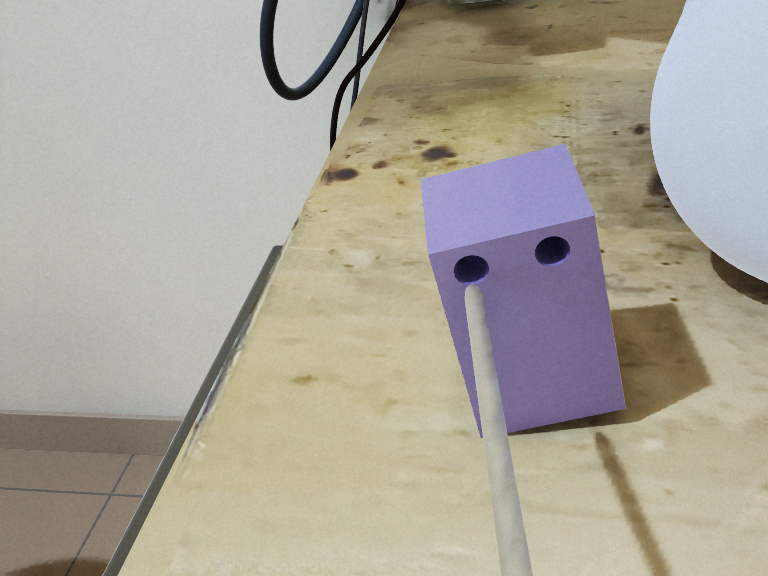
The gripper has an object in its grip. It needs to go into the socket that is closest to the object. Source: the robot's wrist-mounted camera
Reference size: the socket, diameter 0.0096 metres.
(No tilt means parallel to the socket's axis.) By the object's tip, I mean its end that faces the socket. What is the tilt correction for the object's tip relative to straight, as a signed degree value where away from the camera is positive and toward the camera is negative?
-12°
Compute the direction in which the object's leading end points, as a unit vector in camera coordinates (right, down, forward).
[0.03, -0.37, 0.93]
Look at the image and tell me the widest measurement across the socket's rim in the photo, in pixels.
36
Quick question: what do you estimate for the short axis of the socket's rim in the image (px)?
29
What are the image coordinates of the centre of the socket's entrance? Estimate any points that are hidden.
(471, 270)
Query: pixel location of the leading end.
(471, 286)
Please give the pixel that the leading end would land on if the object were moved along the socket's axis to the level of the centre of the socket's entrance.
(466, 256)
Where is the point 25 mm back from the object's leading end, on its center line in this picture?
(478, 326)
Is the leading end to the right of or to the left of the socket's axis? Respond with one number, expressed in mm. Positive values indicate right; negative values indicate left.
-0.6
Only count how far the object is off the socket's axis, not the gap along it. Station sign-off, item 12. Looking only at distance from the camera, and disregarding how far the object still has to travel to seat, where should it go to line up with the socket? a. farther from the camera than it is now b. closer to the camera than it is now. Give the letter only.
a
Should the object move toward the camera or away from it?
away
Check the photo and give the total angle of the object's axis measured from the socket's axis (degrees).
12
